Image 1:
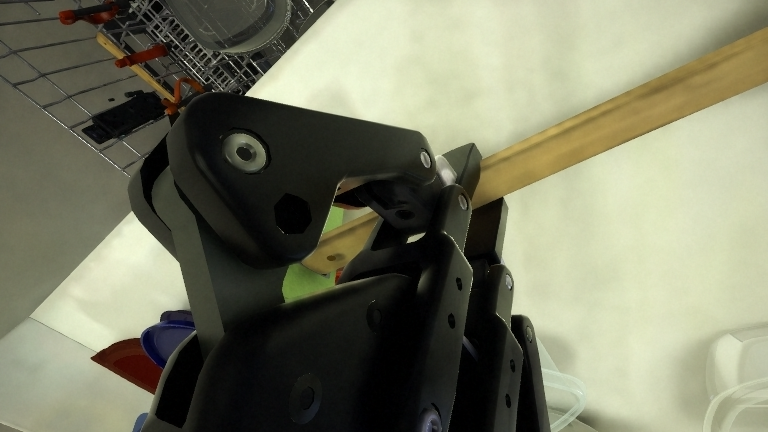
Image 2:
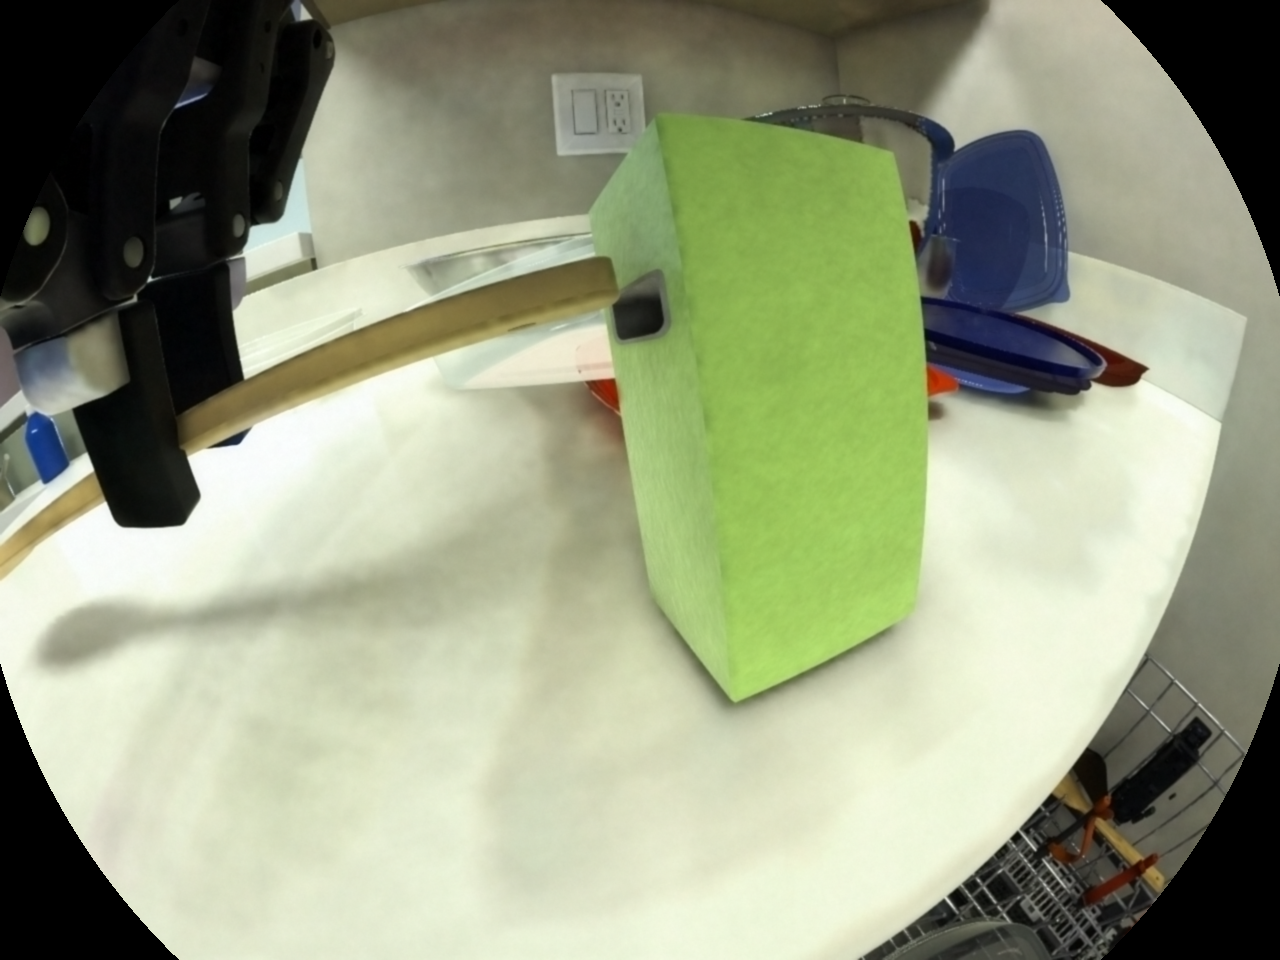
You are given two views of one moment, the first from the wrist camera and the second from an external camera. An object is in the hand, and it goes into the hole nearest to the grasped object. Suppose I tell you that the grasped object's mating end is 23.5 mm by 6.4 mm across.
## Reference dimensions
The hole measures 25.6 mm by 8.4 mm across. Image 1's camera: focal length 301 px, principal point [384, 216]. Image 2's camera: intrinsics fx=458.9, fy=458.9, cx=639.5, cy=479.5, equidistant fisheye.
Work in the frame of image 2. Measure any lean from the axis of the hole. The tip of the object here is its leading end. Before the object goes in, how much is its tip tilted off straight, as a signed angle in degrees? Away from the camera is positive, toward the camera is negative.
-5.8°

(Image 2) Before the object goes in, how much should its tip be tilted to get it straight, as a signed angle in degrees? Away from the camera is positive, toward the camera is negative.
+5.8°

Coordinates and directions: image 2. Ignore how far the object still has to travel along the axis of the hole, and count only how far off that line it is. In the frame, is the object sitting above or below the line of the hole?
Above

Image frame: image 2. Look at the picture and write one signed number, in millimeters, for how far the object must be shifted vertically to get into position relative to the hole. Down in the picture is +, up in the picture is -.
+5.1 mm

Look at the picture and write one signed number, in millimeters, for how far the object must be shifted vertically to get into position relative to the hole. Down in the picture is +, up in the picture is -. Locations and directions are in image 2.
+5.1 mm

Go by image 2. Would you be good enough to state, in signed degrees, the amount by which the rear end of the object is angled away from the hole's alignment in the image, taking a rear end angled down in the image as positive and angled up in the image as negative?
+4.5°

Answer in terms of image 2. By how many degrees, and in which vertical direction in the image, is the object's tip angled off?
4.5° up

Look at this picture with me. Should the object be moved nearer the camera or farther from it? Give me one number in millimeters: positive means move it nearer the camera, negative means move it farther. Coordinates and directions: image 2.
-3.7 mm

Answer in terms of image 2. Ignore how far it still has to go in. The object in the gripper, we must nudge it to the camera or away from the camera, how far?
Away from the camera, 3.7 mm.
